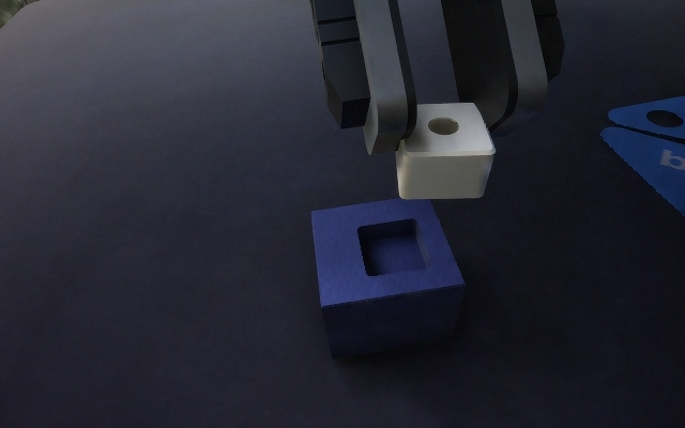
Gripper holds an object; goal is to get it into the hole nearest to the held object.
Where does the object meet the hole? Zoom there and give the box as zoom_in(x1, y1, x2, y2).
zoom_in(280, 70, 580, 370)
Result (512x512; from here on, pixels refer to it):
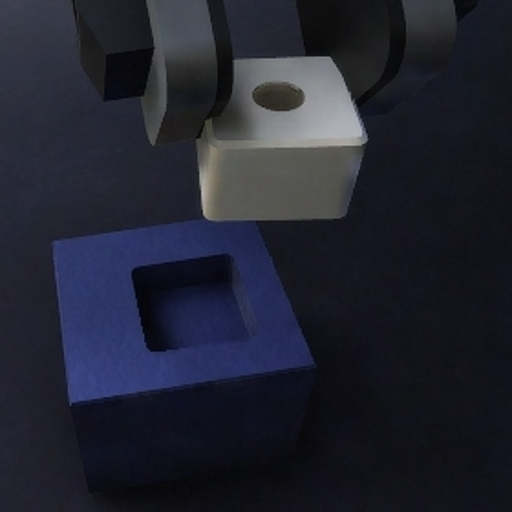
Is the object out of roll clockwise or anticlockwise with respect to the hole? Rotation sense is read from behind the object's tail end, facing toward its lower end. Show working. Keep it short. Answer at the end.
Across its lower end, its midline runs from [199, 177] to [333, 174]
Matched to the hole, that would run from [200, 185] to [330, 167]
So it's rolled about 9° clockwise
Final answer: Clockwise
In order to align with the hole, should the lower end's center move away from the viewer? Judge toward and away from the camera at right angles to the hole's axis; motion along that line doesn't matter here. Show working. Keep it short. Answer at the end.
Lower end at [265, 176], hole at [192, 300]
Gap along the axis ≈ 27.4 mm
Pushed straight in, it lands at [248, 310]
Its miss has a component of 5.8 px toward the viewer
Scale that way ≈ 5.0 px/mm
Offset = 5.8 / 5.0 = 1.2 mm
Final answer: Yes
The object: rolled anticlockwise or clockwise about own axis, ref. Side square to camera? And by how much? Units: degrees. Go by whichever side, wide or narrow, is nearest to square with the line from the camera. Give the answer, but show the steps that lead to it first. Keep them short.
Across its lower end, its midline runs from [199, 177] to [333, 174]
Square to the camera, that would run from [199, 168] to [334, 184]
So it's rolled about 13° anticlockwise
Final answer: Anticlockwise, 13 degrees
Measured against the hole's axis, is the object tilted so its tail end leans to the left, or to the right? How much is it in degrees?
Right, 1 degree
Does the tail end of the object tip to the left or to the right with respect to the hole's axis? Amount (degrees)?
Right, 1 degree
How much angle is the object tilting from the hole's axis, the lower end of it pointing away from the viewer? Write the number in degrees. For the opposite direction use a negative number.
1
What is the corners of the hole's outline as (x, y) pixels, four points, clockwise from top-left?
[129, 267], [232, 252], [262, 335], [147, 353]
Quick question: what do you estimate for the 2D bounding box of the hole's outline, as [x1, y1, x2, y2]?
[129, 252, 262, 353]
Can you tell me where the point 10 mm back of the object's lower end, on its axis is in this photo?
[276, 110]
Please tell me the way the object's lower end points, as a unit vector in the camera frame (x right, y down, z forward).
[0.06, 0.67, 0.74]
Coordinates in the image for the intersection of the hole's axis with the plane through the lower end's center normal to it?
[196, 166]
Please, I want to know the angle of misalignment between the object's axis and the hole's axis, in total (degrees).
1 degree
